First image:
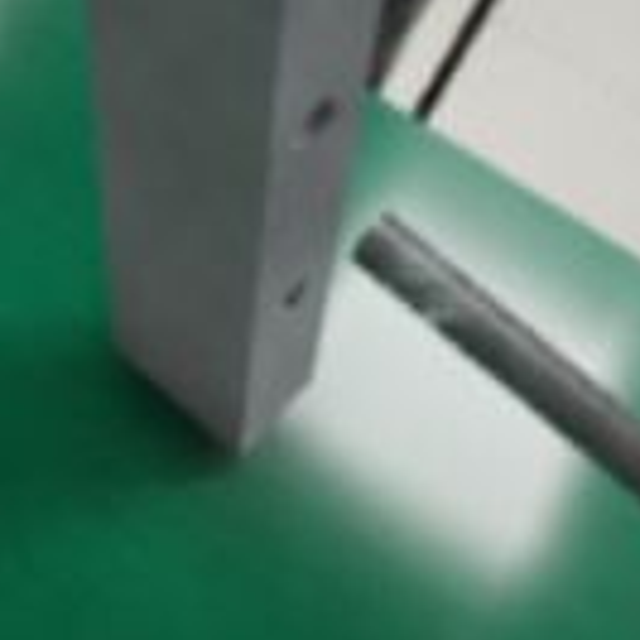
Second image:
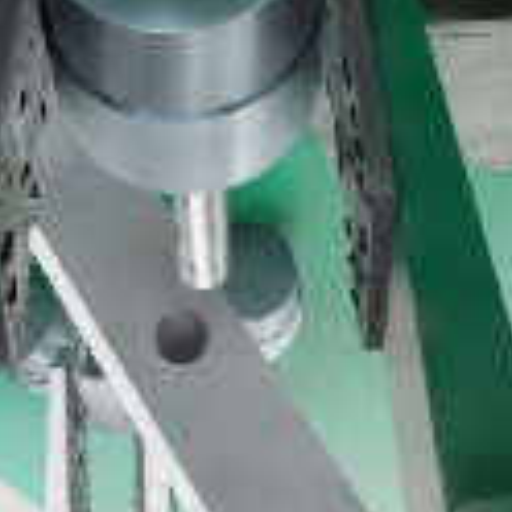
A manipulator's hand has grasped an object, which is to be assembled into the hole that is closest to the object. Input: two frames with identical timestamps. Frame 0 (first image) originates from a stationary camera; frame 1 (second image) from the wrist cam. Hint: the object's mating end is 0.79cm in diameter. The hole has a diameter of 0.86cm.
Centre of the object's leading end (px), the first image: (371, 236)
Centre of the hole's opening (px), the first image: (317, 122)
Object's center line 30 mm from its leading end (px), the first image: (561, 393)
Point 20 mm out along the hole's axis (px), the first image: (438, 217)
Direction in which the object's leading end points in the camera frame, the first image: [-0.76, -0.59, 0.27]
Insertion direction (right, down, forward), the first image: [-0.77, -0.58, 0.25]
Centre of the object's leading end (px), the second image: (203, 263)
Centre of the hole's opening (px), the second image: (181, 336)
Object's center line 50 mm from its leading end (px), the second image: (191, 104)
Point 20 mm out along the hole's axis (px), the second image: (173, 288)
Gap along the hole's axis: 15 mm
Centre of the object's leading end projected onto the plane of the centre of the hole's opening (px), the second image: (208, 300)
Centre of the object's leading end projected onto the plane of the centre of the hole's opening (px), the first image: (281, 164)

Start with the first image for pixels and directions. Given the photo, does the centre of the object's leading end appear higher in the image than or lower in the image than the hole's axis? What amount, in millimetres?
Lower, 7 mm

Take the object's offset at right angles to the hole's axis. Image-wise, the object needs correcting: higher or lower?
Higher

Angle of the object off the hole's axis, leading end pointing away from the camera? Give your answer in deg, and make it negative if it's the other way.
1

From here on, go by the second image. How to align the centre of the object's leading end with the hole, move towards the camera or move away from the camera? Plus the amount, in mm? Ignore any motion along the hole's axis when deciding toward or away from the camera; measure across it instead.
Towards, 5 mm

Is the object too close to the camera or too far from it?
Too far
